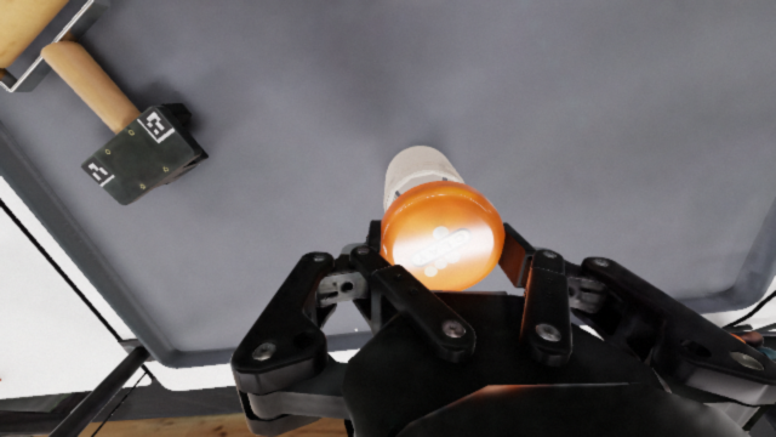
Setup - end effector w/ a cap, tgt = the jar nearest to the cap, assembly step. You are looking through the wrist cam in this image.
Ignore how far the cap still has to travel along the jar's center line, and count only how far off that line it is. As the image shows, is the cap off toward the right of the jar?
Yes
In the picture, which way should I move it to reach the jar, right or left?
left
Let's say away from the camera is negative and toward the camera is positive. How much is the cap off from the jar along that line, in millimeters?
+5 mm
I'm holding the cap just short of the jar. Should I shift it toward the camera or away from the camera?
I should shift it away from the camera.
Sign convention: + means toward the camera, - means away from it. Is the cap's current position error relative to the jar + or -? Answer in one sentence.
The error is +.
